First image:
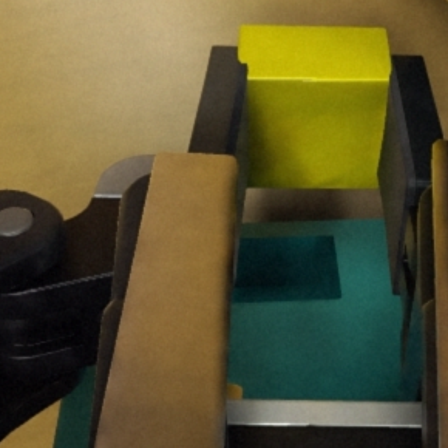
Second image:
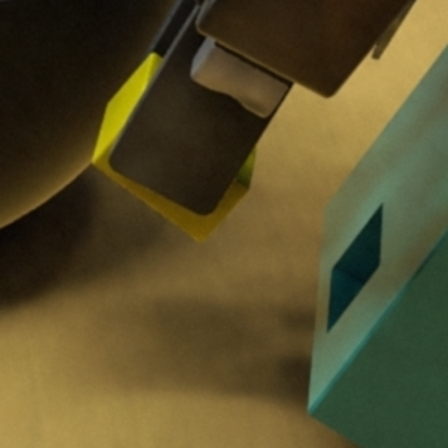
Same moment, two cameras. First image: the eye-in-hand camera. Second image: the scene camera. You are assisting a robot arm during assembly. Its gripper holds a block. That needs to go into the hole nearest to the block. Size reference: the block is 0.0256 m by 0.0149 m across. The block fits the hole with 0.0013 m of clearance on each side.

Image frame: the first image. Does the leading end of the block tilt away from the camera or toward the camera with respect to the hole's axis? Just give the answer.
Away
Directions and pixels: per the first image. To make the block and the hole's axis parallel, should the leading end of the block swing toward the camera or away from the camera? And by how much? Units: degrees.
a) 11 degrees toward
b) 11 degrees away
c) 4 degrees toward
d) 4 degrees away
c
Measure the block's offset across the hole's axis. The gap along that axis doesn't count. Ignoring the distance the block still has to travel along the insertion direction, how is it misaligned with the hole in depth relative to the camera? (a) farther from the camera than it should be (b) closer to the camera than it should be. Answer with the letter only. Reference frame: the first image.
a
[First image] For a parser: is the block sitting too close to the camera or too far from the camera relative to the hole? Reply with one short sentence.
It is too far from the camera.
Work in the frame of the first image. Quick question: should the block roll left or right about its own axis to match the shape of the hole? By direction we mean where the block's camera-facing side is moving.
Right
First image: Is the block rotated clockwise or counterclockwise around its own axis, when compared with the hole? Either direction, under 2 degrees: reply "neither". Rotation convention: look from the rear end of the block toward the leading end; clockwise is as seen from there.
Clockwise
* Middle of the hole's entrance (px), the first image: (269, 268)
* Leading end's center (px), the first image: (308, 160)
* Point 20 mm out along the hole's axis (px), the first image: (269, 197)
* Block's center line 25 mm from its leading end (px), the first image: (314, 55)
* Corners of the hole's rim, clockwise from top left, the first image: (201, 239), (333, 235), (342, 298), (199, 304)
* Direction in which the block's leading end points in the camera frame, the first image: [-0.05, 0.72, 0.69]
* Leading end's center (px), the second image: (232, 186)
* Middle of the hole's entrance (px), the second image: (355, 267)
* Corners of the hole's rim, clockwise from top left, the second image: (383, 201), (380, 265), (326, 335), (331, 269)
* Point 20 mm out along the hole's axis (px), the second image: (267, 212)
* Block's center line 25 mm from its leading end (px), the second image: (126, 109)
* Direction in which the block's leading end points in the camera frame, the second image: [0.78, 0.57, 0.26]
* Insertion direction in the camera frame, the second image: [0.83, 0.51, 0.24]
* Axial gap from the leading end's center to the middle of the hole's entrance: 2.7 cm
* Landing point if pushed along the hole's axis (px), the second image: (348, 260)
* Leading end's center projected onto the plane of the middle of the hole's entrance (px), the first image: (304, 258)
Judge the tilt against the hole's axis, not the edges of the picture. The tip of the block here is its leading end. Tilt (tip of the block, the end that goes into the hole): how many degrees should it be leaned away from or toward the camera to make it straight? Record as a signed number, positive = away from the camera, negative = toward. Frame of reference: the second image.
-2°
